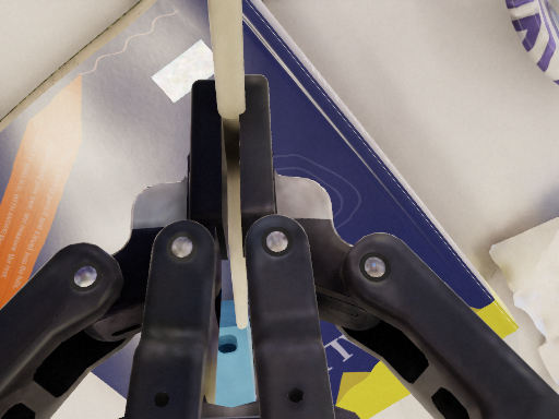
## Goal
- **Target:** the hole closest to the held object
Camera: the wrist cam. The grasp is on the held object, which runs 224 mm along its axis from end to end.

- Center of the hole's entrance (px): (227, 343)
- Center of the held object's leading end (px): (242, 325)
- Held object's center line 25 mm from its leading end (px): (240, 303)
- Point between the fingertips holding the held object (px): (231, 98)
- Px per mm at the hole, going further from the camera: 2.3
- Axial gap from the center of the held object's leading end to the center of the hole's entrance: 16.7 mm
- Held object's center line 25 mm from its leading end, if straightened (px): (242, 304)
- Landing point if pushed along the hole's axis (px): (242, 337)
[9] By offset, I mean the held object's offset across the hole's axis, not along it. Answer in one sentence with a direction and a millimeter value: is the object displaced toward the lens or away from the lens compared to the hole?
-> It is displaced 2.4 mm away from the lens.
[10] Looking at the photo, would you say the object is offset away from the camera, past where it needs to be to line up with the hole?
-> Yes
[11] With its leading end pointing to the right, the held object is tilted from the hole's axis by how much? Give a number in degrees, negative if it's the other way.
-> 1
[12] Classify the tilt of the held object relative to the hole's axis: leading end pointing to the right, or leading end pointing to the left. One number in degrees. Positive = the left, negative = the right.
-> -1
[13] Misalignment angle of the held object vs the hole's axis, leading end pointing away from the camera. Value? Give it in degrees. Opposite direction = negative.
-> -1
